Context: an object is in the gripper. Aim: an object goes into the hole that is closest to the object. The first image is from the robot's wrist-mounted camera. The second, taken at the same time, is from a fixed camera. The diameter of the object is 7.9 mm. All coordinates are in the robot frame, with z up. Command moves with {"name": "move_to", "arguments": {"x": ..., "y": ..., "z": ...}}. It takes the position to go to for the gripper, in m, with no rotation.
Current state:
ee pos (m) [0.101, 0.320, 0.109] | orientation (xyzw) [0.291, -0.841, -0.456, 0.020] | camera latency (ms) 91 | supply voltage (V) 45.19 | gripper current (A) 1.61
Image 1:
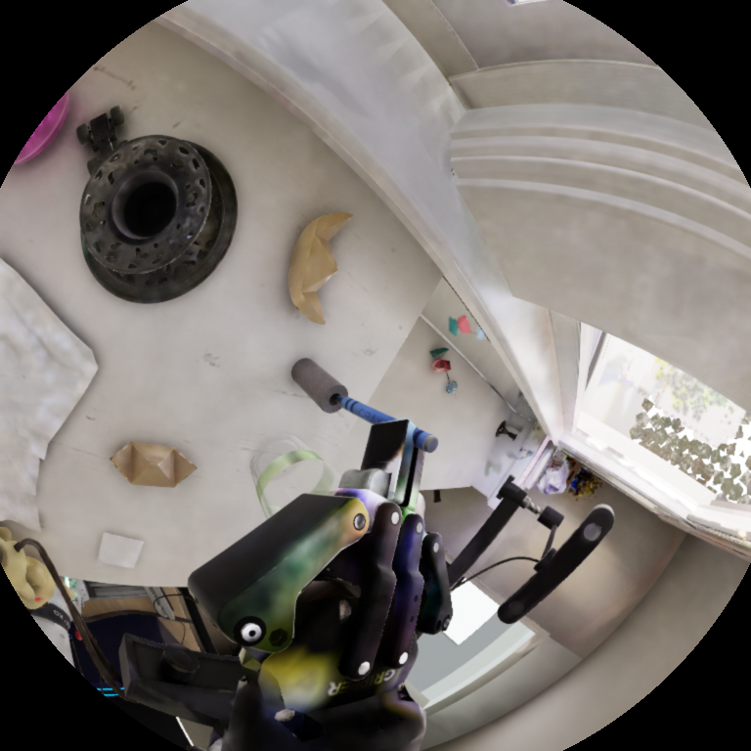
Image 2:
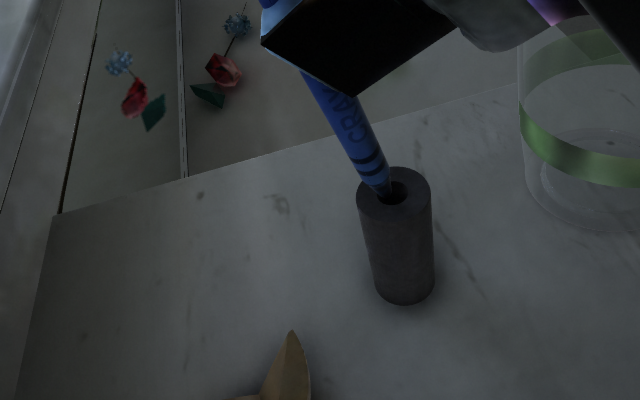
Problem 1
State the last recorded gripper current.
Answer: 1.61 A
